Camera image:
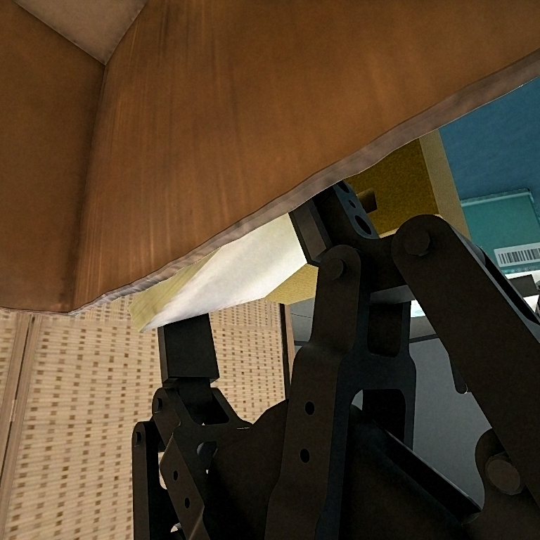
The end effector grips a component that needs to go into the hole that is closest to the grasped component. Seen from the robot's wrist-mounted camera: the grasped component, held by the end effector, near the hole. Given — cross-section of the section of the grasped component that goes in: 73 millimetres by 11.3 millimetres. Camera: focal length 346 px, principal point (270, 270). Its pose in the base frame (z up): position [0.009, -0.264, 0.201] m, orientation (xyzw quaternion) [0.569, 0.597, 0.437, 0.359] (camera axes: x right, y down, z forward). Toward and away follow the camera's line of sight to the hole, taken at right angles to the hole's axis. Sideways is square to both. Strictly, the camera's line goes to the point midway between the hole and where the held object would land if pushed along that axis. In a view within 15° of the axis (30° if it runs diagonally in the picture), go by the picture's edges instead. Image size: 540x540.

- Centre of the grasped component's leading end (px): (303, 251)
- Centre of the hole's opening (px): (310, 226)
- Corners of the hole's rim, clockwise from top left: (260, 239), (373, 186), (377, 209), (261, 258)
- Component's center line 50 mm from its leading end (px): (237, 257)
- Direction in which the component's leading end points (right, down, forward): [0.59, -0.09, 0.80]
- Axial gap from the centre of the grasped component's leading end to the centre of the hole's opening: 7.3 mm
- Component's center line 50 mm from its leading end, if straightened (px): (228, 218)
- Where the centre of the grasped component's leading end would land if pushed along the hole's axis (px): (312, 255)
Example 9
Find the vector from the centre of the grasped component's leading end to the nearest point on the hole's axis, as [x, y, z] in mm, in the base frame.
[-0.9, 0.8, -16.2]
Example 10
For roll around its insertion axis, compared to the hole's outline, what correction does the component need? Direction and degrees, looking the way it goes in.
Clockwise 18°
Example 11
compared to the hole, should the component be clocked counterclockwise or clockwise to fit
clockwise
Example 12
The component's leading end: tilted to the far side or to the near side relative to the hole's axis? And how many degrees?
Far side, 14 deg
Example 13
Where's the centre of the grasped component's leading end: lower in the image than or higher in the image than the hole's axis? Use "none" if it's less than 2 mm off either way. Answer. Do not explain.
Lower
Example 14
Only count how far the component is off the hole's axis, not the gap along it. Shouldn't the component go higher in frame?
Yes
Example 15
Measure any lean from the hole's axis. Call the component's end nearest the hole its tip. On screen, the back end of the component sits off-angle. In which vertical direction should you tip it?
Up
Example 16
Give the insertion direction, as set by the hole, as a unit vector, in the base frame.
[0.67, 0.74, 0.00]
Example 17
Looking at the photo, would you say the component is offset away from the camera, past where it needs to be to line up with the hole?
No
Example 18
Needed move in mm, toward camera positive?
-9.7 mm
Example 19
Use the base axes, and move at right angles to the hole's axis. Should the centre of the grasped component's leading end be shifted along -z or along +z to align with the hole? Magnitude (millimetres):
-z, 16.2 mm
